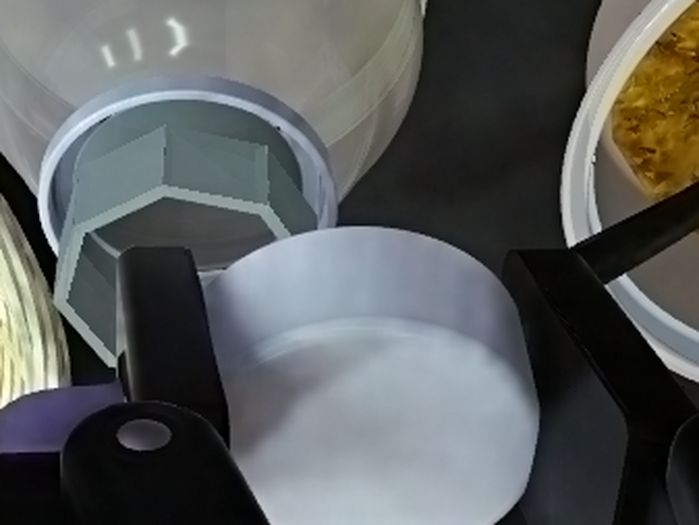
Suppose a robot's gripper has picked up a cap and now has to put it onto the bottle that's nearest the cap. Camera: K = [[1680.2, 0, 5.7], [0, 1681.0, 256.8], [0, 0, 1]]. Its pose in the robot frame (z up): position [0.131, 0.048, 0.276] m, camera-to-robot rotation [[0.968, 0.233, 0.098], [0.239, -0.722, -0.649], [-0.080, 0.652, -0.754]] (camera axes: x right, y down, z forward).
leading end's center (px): (346, 356)
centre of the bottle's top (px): (185, 290)
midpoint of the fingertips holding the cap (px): (337, 333)
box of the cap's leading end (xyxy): [175, 224, 523, 471]
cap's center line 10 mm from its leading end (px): (355, 429)
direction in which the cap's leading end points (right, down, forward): [0.07, -0.65, 0.76]
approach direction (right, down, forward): [0.08, -0.65, 0.75]
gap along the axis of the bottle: 12 mm
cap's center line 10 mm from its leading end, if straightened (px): (354, 429)
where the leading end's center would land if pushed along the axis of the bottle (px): (338, 274)

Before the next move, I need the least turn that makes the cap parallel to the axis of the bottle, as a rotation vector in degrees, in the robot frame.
[0, 0, 0]

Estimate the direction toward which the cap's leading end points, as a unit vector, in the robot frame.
[-0.01, 0.00, -1.00]

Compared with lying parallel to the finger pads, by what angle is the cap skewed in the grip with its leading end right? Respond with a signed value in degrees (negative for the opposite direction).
3.3

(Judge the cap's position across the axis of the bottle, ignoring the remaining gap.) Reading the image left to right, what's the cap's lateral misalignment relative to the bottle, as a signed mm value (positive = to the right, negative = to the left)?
+16 mm

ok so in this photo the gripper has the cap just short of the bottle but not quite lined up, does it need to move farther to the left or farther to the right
farther to the left

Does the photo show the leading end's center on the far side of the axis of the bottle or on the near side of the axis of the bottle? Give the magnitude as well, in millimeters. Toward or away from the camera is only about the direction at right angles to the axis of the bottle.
near side, 1 mm
